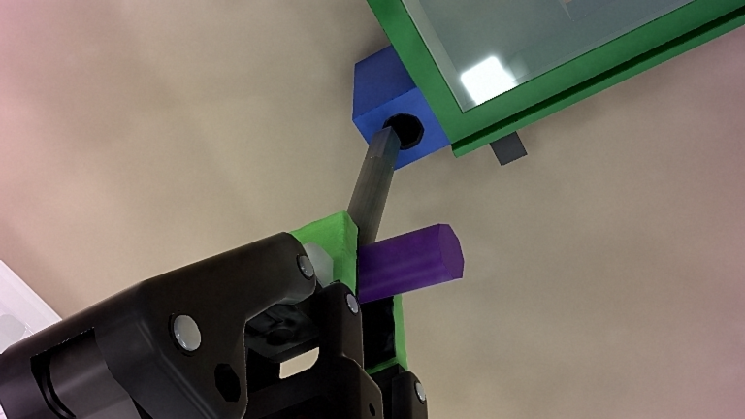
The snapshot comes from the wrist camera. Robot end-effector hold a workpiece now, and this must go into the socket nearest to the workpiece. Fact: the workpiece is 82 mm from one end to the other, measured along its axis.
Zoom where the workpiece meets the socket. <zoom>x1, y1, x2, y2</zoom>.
<zoom>330, 80, 460, 210</zoom>
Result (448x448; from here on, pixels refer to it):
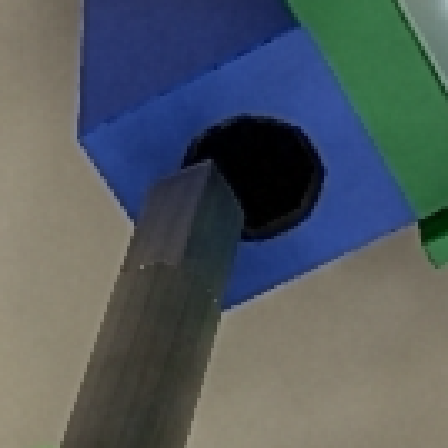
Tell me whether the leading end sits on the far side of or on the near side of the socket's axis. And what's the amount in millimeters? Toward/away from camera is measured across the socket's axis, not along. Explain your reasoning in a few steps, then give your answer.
Leading end at (201, 188), socket at (251, 179)
Gap along the axis ≈ 3.9 mm
Pushed straight in, it lands at (200, 170)
Its miss has a component of 12.8 px to the near side
Scale that way ≈ 7.94 px/mm
Offset = 12.8 / 7.94 = 1.6 mm
Final answer: Near side, 1.6 mm
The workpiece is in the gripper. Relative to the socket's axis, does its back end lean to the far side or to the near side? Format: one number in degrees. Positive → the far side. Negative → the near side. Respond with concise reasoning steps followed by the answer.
Leading end at (201, 188)
30 mm back along its center line: (149, 359)
If it were straight, that would be at (208, 344)
The difference has a component of 15.1 px to the far side
At about 8.43 px/mm, that's 15.1 / 8.43 = 1.8 mm
Its back end leans asin(1.8 / 30) = 3° that way, so its leading end points to the near side
Final answer: +3
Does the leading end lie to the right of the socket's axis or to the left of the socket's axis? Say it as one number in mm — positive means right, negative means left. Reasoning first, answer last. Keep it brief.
Leading end at (201, 188), socket at (251, 179)
Gap along the axis ≈ 3.9 mm
Pushed straight in, it lands at (200, 170)
Its miss has a component of 50.0 px left
Scale that way ≈ 9.19 px/mm
Offset = 50.0 / 9.19 = 5.4 mm
Final answer: -5.4
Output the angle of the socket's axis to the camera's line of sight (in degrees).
30 degrees
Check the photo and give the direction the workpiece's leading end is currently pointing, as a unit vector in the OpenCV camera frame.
[0.19, -0.65, 0.74]
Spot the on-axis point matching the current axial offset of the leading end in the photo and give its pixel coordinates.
(252, 197)
